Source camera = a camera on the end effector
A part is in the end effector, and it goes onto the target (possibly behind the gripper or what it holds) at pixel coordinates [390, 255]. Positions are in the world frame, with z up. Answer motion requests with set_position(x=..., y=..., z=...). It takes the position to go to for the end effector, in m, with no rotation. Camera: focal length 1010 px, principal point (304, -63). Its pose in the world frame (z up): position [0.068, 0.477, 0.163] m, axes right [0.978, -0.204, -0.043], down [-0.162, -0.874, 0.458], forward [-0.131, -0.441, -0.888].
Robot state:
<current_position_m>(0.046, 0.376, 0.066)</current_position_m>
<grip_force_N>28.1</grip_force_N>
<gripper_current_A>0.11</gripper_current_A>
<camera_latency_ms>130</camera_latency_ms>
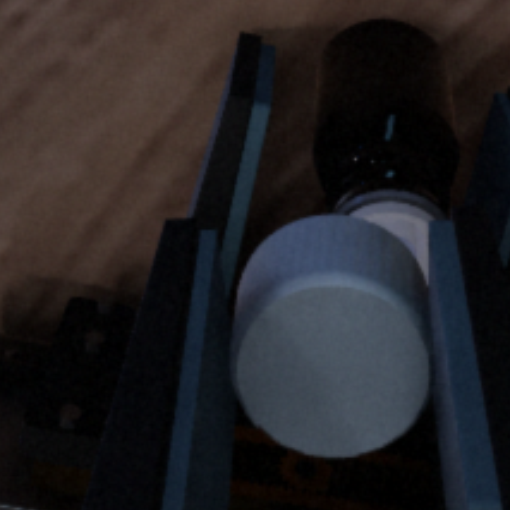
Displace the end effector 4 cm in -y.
set_position(x=0.046, y=0.336, z=0.066)
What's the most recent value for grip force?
28.1 N
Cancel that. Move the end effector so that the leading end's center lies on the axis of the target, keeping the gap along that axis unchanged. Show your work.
Now at (0.046, 0.376, 0.066)
Move by (0.008, -0.002, 0.000)
x: 0.046 + 0.008 = 0.054
y: 0.376 - 0.002 = 0.374
z: 0.066 + 0.000 = 0.066
Answer: set_position(x=0.054, y=0.374, z=0.066)
